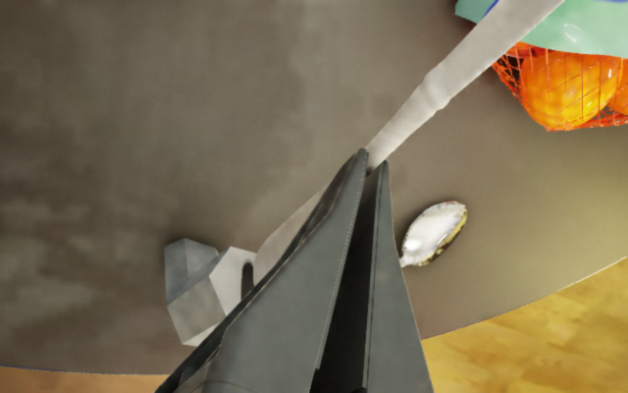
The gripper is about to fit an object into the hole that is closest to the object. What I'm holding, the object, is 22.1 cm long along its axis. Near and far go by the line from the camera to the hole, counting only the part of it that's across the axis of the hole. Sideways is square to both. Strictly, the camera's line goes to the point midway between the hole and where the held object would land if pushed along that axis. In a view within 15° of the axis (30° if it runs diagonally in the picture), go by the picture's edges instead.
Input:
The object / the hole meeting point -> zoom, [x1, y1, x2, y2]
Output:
[190, 230, 310, 350]
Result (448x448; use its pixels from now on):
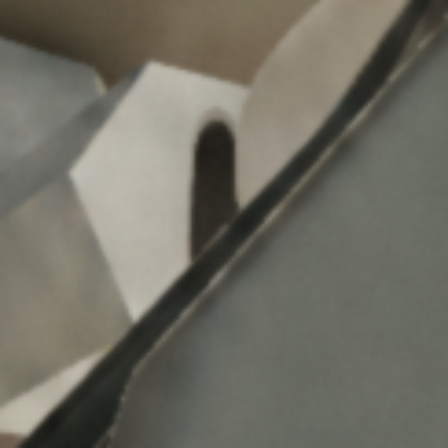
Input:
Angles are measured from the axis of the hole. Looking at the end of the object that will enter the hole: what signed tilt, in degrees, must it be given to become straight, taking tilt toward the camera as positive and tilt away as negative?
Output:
2°
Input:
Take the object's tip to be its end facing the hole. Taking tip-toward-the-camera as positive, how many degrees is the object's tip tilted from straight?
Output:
-2 degrees
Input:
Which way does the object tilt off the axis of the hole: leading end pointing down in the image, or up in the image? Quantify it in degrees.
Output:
Down, 8 deg
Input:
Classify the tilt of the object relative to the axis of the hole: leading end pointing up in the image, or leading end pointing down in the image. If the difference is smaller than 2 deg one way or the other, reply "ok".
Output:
Down
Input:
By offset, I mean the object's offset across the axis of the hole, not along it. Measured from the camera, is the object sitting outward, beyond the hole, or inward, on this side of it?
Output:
Inward
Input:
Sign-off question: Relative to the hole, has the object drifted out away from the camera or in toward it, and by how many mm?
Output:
In toward the camera, 5 mm
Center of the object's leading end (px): [244, 175]
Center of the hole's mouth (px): [215, 206]
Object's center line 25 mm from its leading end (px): [346, 68]
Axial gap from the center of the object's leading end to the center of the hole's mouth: 14 mm
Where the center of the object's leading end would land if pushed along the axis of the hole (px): [181, 215]
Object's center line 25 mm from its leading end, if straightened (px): [371, 93]
